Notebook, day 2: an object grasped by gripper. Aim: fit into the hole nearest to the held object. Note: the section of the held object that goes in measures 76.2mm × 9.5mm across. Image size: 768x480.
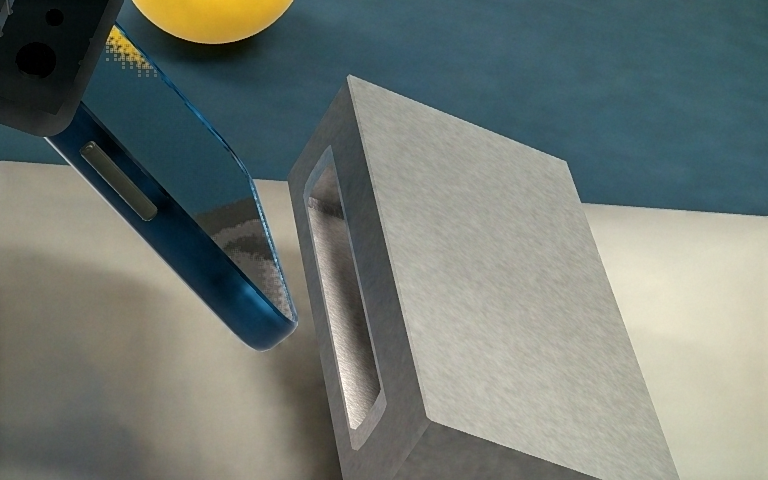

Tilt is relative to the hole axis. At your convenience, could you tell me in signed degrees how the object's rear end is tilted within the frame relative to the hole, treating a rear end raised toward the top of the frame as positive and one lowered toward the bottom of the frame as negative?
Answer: +24°
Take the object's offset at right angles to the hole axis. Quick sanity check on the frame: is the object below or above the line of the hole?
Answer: Below
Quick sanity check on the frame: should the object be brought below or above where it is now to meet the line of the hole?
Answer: Above
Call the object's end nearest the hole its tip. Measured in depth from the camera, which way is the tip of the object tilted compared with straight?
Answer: Away from the camera
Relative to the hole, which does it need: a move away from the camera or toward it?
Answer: toward
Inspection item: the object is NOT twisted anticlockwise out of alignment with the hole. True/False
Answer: False
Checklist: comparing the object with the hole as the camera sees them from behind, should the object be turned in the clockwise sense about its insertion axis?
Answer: Yes
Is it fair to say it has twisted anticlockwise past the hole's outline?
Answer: Yes
